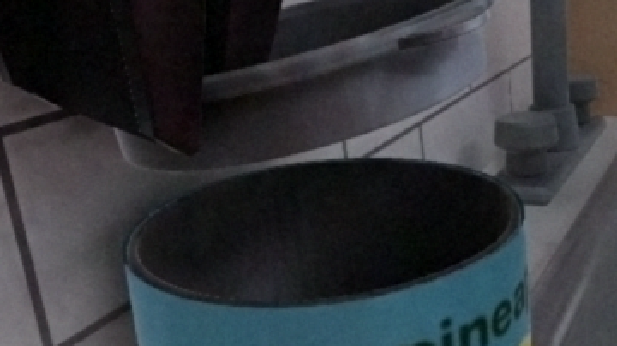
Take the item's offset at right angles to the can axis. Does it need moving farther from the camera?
No.
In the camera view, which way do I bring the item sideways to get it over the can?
To the right
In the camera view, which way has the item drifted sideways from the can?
To the left
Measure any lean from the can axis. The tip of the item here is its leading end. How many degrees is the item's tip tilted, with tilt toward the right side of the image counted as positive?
8°
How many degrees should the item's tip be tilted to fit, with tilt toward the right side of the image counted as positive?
-8°
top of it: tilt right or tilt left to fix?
right
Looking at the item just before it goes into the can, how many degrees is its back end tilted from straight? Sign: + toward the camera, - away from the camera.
+2°
